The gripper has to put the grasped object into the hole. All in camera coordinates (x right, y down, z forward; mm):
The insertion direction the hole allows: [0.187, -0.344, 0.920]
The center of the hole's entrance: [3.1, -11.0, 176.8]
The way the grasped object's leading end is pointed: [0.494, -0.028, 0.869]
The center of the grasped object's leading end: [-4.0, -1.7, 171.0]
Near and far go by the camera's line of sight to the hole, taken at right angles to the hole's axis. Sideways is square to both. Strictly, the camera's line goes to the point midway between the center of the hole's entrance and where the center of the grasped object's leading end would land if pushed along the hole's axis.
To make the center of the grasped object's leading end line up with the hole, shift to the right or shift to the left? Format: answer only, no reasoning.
Right
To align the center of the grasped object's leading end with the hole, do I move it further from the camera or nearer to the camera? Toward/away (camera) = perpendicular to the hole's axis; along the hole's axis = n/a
Nearer
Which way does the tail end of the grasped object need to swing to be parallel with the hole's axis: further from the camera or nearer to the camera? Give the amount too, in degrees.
Further, 5.0 deg
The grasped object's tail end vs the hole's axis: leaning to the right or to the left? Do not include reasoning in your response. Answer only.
Left
